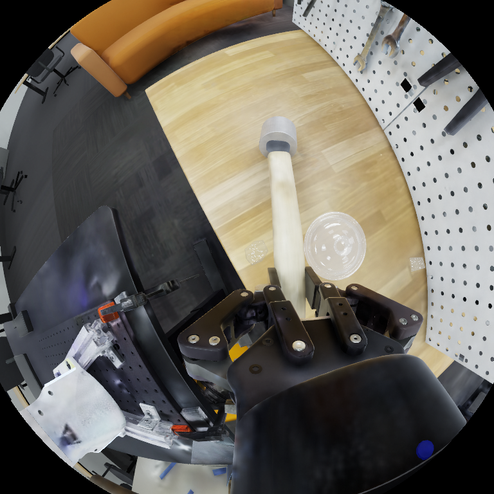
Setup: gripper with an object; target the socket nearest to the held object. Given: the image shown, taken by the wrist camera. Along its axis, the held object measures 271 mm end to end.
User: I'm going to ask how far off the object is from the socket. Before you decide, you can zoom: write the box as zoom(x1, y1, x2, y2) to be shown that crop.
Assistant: zoom(210, 100, 340, 230)
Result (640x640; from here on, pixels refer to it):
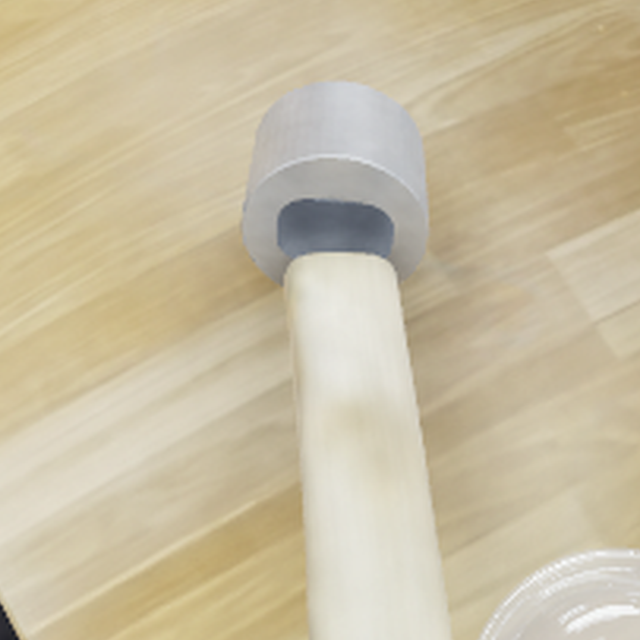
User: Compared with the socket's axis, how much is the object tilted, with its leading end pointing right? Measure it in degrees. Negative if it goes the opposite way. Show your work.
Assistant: Leading end at (339, 277)
50 mm back along its center line: (359, 436)
If it were straight, that would be at (331, 422)
The difference has a component of 29.5 px right
At about 4.65 px/mm, that's 29.5 / 4.65 = 6.3 mm
Its back end leans asin(6.3 / 50) = 7° that way, so its leading end points left
Final answer: -7
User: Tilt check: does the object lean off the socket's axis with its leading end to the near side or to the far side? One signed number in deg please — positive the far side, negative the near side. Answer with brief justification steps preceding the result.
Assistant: If it were straight, the object would be seen about 39° from end-on
It's seen about 44° from end-on
Its back end leans 44 - 39 = 5° to the far side, so its leading end points to the near side
Final answer: -5
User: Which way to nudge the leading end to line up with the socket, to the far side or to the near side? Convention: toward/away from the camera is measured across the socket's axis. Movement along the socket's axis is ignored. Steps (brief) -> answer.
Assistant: Leading end at (339, 277), socket at (334, 233)
Gap along the axis ≈ 2.4 mm
Pushed straight in, it lands at (339, 271)
Its miss has a component of 37.6 px to the far side
Scale that way ≈ 3.15 px/mm
Offset = 37.6 / 3.15 = 11.9 mm
Final answer: Near side
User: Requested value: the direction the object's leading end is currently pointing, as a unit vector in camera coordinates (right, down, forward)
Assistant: [0.00, -0.94, 0.33]
